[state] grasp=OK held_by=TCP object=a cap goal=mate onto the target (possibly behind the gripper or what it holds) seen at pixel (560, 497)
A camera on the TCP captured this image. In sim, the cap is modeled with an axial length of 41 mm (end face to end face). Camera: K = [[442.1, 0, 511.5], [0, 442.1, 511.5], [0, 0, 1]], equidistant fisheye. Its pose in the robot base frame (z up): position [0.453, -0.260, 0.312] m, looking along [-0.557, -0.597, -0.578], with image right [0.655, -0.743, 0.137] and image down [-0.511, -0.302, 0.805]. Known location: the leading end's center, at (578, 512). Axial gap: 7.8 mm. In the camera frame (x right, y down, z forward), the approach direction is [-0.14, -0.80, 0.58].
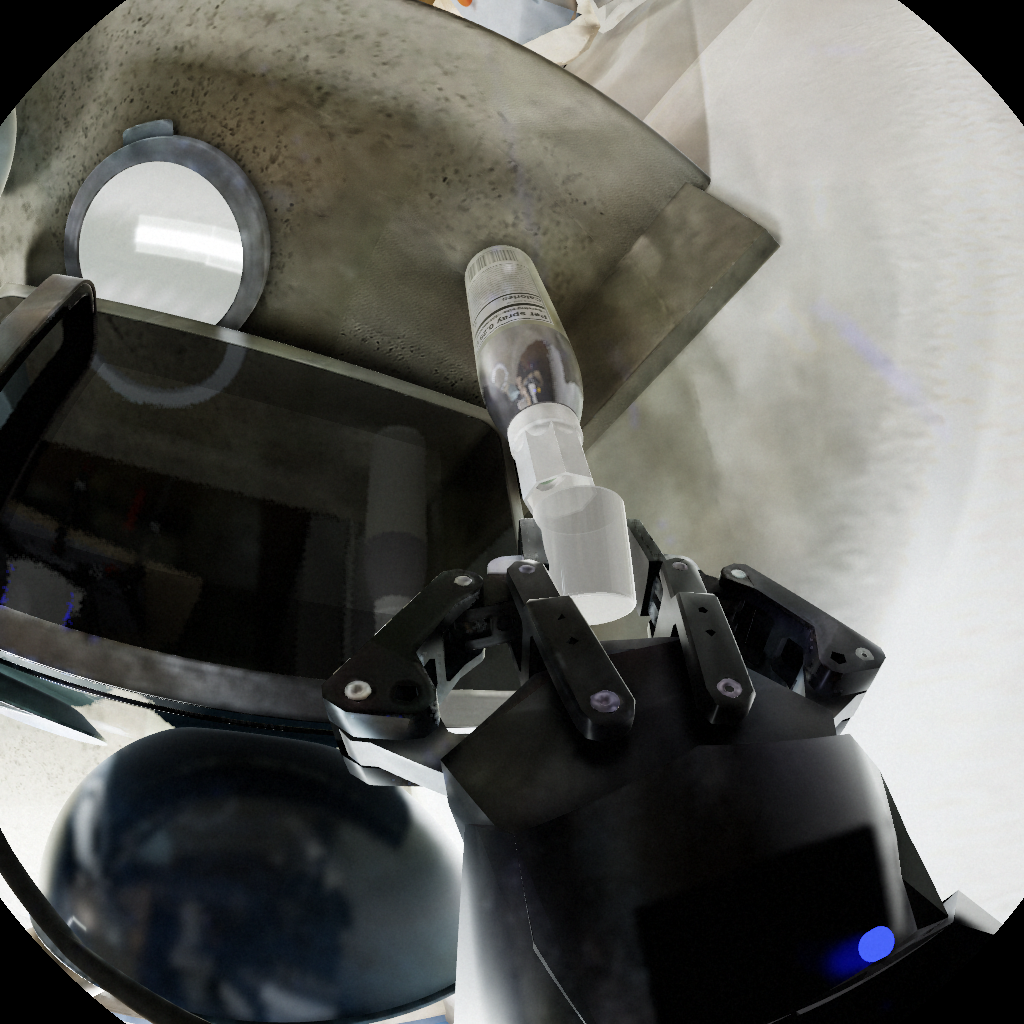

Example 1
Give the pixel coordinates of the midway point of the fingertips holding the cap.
(577, 541)

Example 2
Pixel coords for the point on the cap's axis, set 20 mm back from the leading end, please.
(583, 558)

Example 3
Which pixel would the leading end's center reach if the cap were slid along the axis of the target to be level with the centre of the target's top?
(574, 496)

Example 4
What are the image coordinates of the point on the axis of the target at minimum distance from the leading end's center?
(564, 512)

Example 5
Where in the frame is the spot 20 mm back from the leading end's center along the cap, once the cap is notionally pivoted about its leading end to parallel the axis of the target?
(590, 556)

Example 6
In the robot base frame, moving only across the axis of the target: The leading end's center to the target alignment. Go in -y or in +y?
+y

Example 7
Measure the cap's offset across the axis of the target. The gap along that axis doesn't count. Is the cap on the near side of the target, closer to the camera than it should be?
No

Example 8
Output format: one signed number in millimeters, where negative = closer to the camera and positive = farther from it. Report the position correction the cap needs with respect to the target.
-2.1

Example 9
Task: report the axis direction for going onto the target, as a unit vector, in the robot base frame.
[0.00, 0.00, -1.00]

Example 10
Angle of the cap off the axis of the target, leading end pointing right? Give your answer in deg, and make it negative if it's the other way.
7

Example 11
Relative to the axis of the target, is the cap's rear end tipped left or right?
left

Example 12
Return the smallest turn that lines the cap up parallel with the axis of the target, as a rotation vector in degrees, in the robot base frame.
[3, 7, 0]
